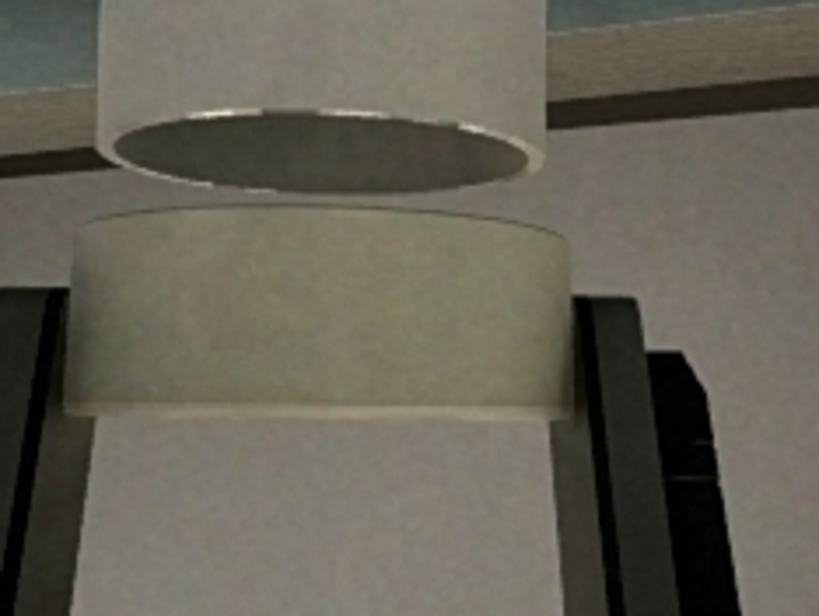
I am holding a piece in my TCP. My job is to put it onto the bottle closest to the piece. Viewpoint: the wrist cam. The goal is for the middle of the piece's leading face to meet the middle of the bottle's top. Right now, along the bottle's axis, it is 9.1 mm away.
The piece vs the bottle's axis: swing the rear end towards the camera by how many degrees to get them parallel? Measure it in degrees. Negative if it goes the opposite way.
0
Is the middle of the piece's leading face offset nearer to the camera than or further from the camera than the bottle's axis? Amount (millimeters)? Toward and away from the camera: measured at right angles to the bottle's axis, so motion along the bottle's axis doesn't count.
0 mm
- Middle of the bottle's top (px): [324, 160]
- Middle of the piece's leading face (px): [327, 242]
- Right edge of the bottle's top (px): [543, 166]
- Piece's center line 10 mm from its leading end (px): [325, 333]
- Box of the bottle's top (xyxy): [96, 109, 544, 195]
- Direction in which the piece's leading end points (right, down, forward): [0.01, -1.00, 0.06]
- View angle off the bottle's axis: 79 degrees
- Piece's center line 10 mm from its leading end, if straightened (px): [325, 333]
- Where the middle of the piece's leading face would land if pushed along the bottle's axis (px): [328, 159]
